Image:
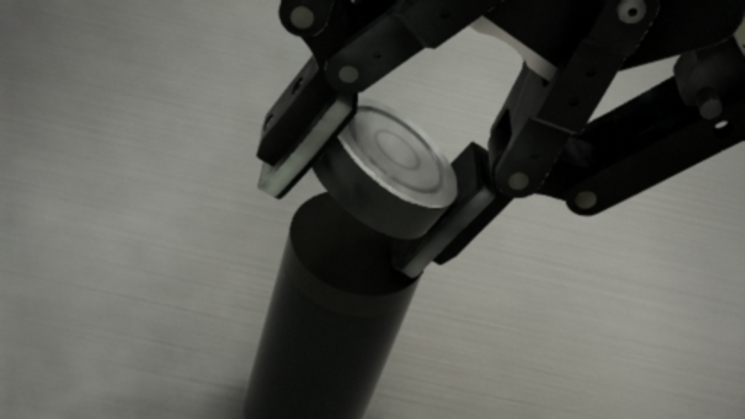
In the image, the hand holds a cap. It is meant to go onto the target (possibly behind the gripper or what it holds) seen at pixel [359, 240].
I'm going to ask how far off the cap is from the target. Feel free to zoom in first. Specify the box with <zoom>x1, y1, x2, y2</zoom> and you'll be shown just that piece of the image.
<zoom>190, 60, 470, 340</zoom>
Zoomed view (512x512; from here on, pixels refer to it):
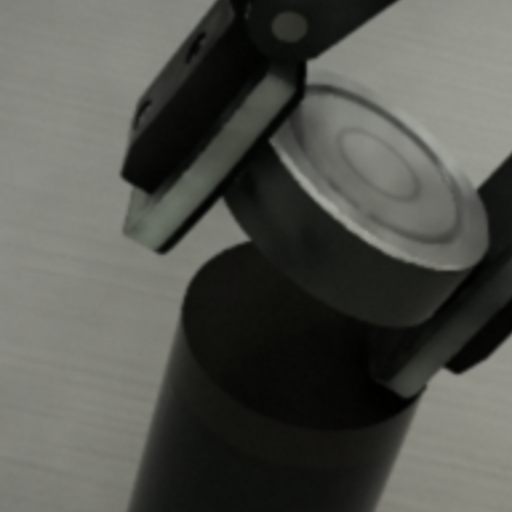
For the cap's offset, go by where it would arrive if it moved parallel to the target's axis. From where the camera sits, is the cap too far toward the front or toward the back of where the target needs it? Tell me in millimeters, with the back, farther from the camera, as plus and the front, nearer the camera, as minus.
-1.4 mm
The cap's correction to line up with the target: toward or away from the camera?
Away
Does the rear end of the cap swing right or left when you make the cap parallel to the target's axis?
left
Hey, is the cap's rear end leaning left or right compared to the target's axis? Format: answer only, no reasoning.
right
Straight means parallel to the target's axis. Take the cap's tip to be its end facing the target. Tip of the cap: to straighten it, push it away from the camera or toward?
Away
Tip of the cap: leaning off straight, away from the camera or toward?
Toward
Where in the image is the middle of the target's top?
(309, 330)
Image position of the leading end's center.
(328, 223)
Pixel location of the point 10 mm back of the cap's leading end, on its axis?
(368, 177)
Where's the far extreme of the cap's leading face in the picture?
(340, 158)
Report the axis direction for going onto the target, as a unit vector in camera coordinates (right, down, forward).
[-0.23, 0.68, 0.70]
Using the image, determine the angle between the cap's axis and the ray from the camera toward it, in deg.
63°
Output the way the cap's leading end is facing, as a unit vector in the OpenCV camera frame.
[-0.57, 0.67, 0.47]
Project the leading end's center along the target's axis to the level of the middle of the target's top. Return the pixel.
(293, 331)
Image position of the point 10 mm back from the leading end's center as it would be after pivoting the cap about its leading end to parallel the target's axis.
(344, 175)
